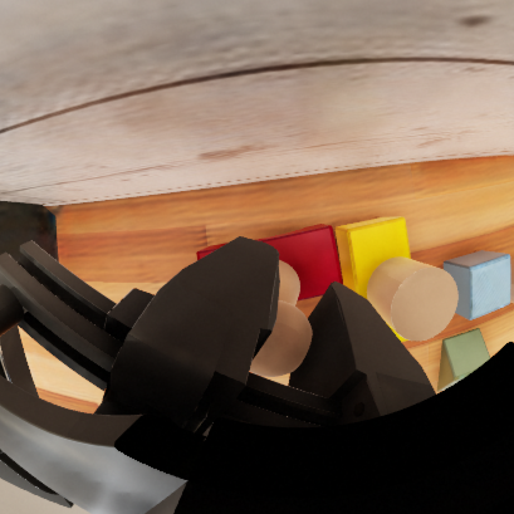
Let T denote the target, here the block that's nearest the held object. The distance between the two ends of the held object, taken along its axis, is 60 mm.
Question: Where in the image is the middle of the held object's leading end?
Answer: (270,287)

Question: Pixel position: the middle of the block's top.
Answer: (270,273)

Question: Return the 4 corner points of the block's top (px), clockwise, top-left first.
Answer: (195,251), (332,224), (345,290), (209,316)

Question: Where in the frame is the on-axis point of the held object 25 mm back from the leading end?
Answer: (270,306)

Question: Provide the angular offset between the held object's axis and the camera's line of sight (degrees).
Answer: 15

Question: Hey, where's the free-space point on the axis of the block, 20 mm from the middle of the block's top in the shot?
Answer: (268,284)

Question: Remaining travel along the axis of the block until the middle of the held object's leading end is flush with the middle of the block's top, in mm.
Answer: Can't tell exactly when looking along the axis: probably 0 to 10 mm. A look from the side would help.

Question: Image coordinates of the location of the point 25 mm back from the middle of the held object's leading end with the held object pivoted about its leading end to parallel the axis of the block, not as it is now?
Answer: (268,304)

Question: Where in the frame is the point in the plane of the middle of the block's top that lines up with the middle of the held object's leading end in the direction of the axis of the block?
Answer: (270,284)

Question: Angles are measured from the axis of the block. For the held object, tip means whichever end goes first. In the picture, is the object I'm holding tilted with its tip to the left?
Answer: Yes

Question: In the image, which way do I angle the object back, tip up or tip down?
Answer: Tip down

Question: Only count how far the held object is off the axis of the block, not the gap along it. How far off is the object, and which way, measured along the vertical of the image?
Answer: 4.8 mm toward the bottom
